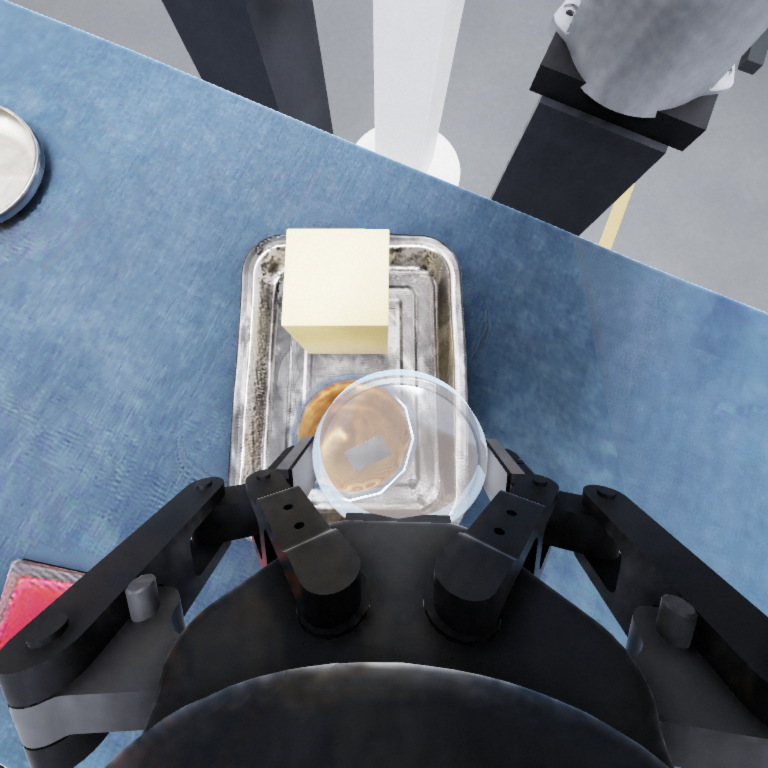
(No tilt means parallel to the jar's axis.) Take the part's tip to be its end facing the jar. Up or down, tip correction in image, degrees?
Down 21°
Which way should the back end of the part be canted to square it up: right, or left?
It should be canted right.
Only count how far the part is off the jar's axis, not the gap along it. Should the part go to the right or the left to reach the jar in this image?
The left
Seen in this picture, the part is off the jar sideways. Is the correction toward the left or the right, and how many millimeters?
Toward the left, 26.8 mm
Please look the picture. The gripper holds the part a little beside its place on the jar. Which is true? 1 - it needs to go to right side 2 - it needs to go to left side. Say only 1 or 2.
2
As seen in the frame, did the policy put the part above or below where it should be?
Below
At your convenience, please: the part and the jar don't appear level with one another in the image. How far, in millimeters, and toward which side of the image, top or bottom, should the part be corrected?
Toward the top, 5.2 mm
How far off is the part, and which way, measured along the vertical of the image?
5.2 mm toward the bottom
